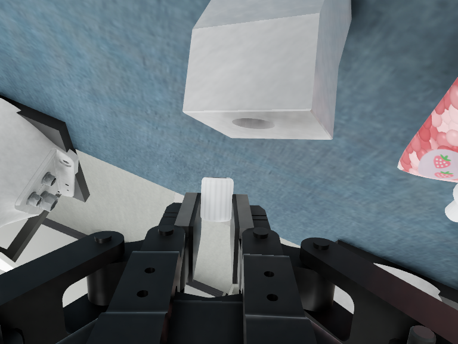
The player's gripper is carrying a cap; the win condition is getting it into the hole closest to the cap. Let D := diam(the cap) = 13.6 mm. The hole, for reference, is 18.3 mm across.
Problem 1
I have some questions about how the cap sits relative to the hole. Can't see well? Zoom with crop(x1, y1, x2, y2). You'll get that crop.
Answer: crop(160, 50, 330, 220)
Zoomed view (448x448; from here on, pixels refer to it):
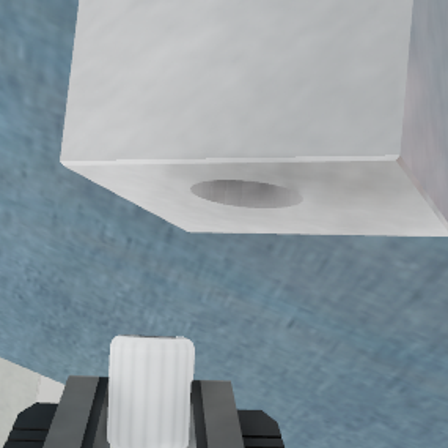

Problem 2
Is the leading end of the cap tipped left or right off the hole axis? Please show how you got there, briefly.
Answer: Leading end at [152, 336]
10 mm back along its center line: [150, 397]
If it were straight, that would be at [146, 397]
The difference has a component of 3.8 px right
At about 6.12 px/mm, that's 3.8 / 6.12 = 0.6 mm
Its rear end leans asin(0.6 / 10) = 3° that way, so its leading end points left
So: Left

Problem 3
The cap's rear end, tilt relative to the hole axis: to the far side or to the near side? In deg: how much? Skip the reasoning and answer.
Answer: Far side, 6°
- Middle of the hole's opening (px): [246, 194]
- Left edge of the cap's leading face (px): [111, 334]
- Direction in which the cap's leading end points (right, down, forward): [0.04, -1.00, -0.01]
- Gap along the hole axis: 24.3 mm
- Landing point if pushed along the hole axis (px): [168, 190]
